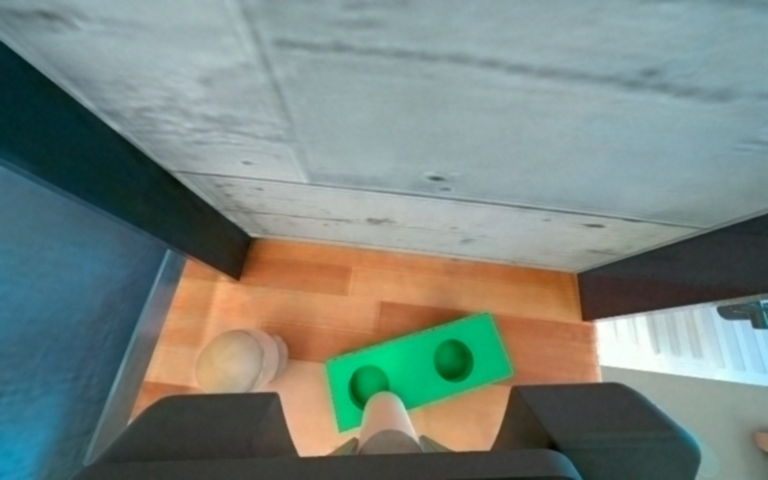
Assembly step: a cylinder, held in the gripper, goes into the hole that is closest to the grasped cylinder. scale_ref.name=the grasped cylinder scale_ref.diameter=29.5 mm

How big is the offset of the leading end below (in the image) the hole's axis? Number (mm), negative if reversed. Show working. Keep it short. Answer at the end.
Leading end at (384, 415), hole at (368, 387)
Gap along the axis ≈ 2.5 mm
Pushed straight in, it lands at (384, 414)
Its miss has a component of 26.7 px down in the image
Scale that way ≈ 1.57 px/mm
Offset = 26.7 / 1.57 = 17.0 mm
=> 17.0

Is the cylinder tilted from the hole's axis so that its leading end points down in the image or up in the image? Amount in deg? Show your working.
Leading end at (384, 415)
50 mm back along its center line: (387, 438)
If it were straight, that would be at (386, 440)
The difference has a component of 1.8 px up in the image
At about 2.21 px/mm, that's 1.8 / 2.21 = 0.8 mm
Its tail end leans asin(0.8 / 50) = 1° that way, so its leading end points down in the image
=> Down, 1°

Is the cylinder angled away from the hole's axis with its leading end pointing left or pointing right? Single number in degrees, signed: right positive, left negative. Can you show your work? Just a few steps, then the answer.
Leading end at (384, 415)
50 mm back along its center line: (387, 438)
If it were straight, that would be at (386, 440)
The difference has a component of 1.0 px right
At about 1.88 px/mm, that's 1.0 / 1.88 = 0.5 mm
Its tail end leans asin(0.5 / 50) = 1° that way, so its leading end points left
=> -1
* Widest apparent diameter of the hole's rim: 47 px
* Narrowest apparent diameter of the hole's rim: 41 px
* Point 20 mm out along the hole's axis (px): (367, 392)
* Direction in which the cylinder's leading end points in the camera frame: [-0.03, 0.34, 0.94]
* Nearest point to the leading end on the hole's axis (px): (368, 388)
